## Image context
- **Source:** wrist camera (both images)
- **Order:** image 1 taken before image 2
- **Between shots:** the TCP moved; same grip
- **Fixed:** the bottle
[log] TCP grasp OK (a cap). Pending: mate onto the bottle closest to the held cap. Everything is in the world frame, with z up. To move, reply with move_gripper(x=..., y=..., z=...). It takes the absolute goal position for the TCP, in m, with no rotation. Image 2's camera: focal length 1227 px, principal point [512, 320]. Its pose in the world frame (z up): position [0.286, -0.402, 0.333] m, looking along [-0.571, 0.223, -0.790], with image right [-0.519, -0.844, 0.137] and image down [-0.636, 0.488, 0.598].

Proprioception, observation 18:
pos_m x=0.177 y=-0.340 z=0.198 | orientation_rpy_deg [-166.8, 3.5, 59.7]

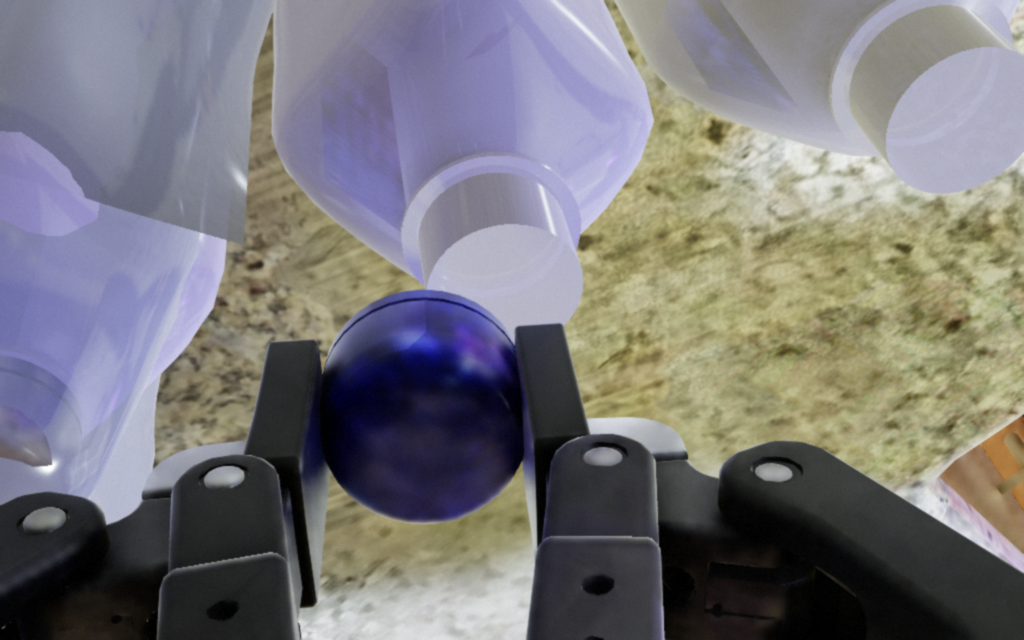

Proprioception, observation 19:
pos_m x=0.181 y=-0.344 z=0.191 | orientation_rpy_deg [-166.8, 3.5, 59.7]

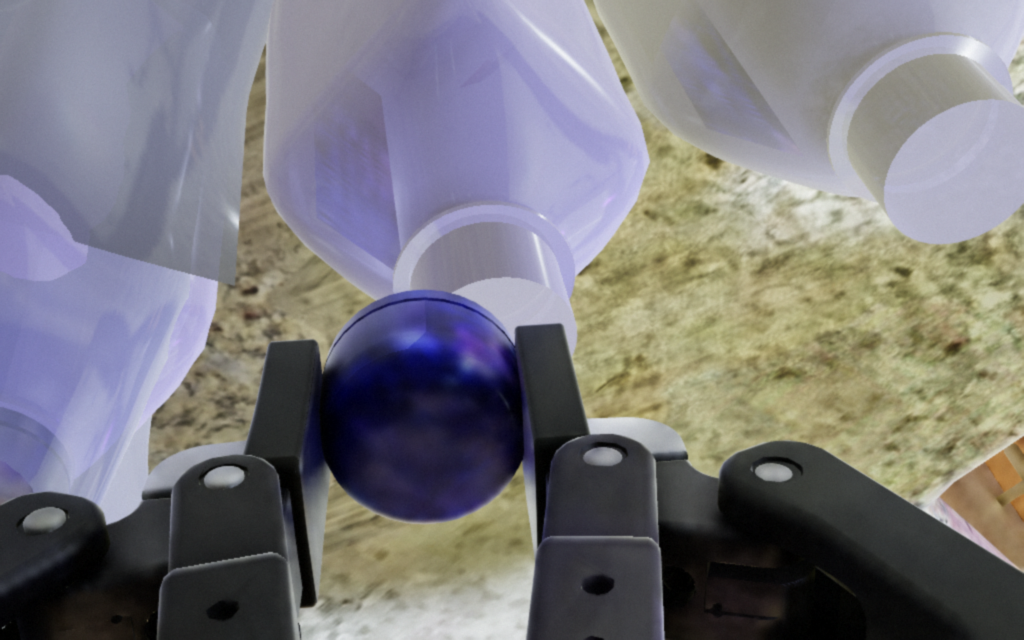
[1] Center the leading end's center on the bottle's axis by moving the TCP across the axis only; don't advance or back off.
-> move_gripper(x=0.174, y=-0.354, z=0.191)
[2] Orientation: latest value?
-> [-166.8, 3.5, 59.7]
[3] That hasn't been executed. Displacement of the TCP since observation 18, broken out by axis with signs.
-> x=0.004 y=-0.004 z=-0.007
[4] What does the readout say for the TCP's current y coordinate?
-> -0.344
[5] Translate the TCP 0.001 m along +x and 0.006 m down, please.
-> move_gripper(x=0.182, y=-0.344, z=0.185)
